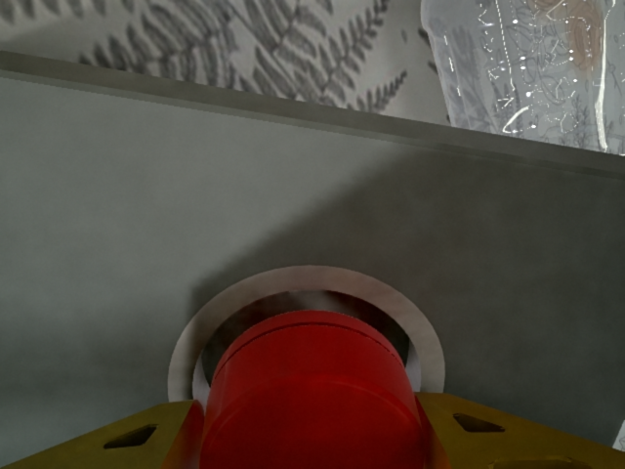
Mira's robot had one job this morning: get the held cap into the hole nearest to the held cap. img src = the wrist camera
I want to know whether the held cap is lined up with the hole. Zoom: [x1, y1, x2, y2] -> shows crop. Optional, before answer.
[130, 99, 500, 469]
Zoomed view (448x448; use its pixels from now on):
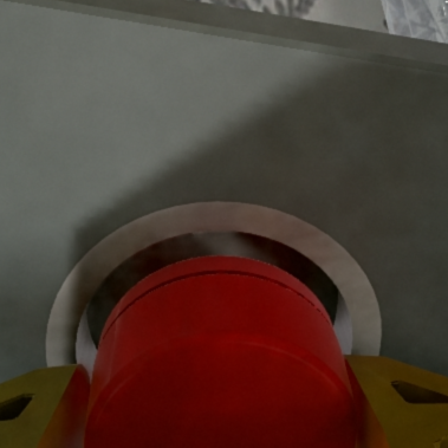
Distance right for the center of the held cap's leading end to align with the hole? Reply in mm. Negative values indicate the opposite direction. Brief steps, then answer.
Leading end at [218, 360], hole at [216, 355]
Gap along the axis ≈ 1.2 mm
Pushed straight in, it lands at [218, 354]
Its miss has a component of 1.4 px right
Scale that way ≈ 7.98 px/mm
Offset = 1.4 / 7.98 = 0.2 mm
So: -0.2
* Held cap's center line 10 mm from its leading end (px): [221, 414]
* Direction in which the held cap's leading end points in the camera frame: [-0.04, -0.36, 0.93]
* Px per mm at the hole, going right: 8.0
